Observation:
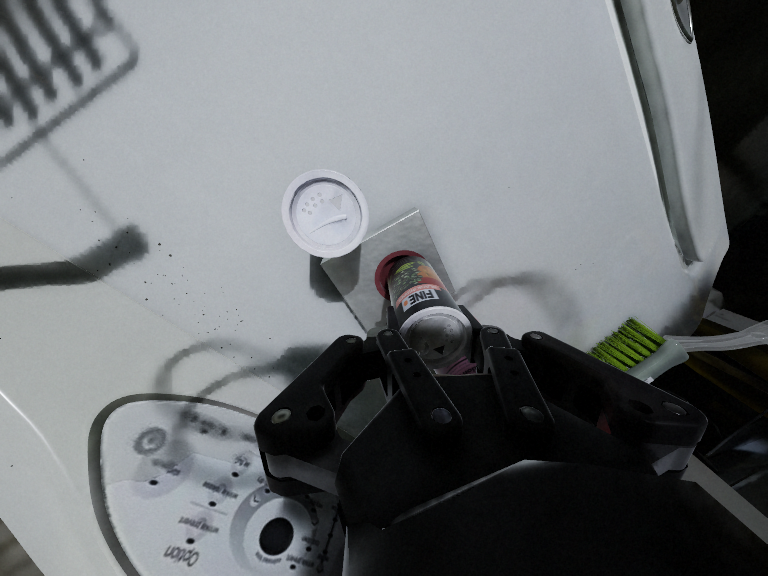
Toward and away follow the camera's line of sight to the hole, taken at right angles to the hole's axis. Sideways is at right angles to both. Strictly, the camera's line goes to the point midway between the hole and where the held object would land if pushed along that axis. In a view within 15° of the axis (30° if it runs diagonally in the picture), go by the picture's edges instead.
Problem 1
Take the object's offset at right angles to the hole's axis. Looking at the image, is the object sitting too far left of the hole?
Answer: No

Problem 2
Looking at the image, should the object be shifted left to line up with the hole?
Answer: Yes

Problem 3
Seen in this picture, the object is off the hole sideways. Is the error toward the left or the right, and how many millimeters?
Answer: Toward the right, 6.0 mm

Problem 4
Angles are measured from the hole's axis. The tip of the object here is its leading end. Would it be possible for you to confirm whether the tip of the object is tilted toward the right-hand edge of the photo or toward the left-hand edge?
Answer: It is tilted toward the right-hand edge.

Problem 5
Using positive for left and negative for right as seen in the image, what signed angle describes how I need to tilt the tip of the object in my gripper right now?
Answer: 2°
